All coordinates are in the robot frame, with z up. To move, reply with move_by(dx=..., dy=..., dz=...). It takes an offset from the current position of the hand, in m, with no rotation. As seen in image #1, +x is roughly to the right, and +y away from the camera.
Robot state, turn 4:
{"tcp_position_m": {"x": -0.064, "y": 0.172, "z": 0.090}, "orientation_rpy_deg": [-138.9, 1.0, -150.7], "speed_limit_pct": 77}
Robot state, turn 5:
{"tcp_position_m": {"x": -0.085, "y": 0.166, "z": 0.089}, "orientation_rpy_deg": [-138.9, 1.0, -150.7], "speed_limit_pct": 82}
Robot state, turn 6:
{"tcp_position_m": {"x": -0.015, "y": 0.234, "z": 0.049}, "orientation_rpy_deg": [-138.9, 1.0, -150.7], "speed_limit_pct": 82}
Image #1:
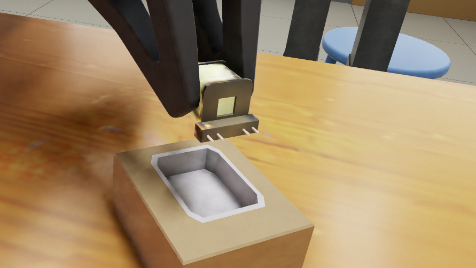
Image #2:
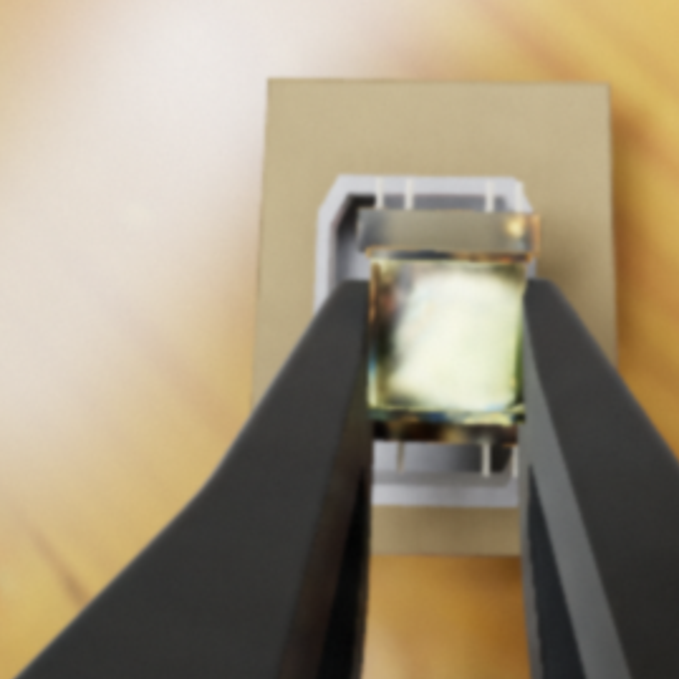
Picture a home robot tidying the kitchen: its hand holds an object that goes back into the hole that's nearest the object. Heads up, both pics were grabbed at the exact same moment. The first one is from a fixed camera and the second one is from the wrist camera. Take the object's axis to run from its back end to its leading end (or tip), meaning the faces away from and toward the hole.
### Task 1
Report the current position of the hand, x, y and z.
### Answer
{"x": -0.015, "y": 0.234, "z": 0.049}
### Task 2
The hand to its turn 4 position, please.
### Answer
move_by(dx=-0.049, dy=-0.062, dz=0.041)
